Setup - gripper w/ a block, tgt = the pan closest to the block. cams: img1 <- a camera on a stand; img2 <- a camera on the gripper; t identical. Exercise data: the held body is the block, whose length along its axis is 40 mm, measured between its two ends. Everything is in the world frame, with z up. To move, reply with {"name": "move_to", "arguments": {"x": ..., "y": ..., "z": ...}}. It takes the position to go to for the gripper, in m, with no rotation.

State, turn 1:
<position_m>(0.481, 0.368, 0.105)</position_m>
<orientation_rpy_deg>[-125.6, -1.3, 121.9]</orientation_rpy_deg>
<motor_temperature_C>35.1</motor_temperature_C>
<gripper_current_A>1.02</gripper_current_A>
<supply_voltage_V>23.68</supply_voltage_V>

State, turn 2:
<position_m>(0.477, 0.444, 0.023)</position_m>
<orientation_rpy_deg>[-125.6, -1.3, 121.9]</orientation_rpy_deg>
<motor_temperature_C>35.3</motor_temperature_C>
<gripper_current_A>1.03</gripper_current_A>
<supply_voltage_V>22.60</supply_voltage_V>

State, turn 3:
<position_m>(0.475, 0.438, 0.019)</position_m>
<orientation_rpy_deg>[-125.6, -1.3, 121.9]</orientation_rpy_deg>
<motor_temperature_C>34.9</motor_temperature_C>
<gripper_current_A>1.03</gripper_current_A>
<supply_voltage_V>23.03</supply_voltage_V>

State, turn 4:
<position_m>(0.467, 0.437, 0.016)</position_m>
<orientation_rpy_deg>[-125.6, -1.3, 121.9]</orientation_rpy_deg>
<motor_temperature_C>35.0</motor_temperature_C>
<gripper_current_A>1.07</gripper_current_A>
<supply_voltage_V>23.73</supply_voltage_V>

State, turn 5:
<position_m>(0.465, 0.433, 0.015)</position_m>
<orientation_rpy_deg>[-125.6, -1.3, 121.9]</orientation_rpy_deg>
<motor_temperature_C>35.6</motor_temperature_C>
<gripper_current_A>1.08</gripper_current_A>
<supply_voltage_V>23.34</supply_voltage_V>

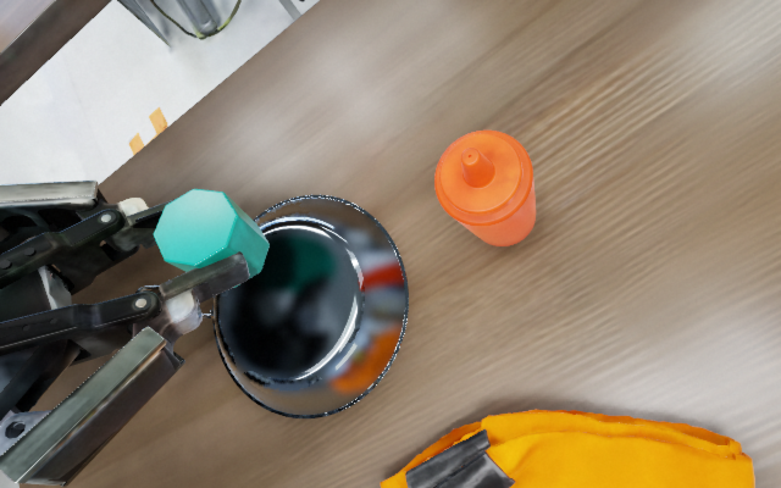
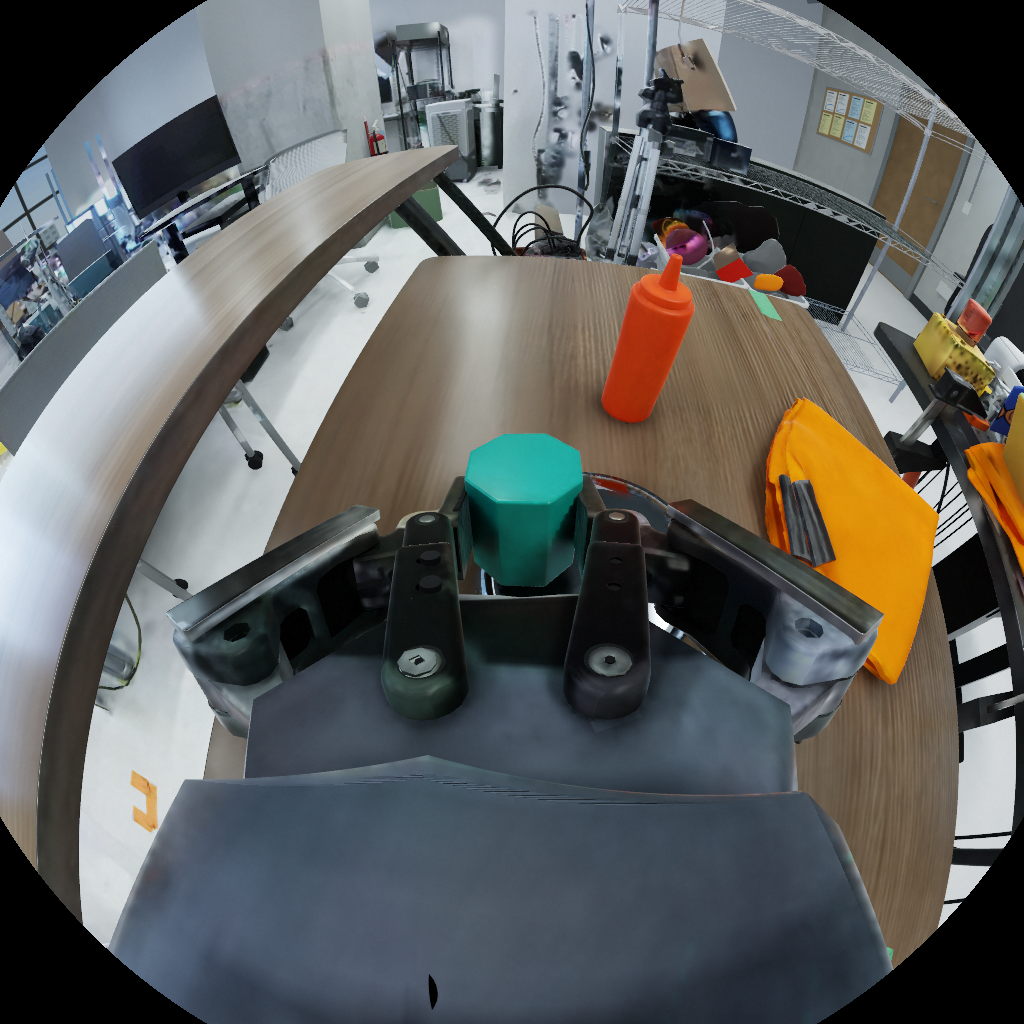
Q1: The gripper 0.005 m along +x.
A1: {"name": "move_to", "arguments": {"x": 0.470, "y": 0.433, "z": 0.015}}

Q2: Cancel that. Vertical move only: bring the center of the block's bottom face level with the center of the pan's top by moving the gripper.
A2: {"name": "move_to", "arguments": {"x": 0.465, "y": 0.433, "z": -0.004}}

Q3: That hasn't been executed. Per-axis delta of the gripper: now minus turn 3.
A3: (-0.010, -0.005, -0.004)

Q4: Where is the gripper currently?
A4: (0.465, 0.433, 0.015)
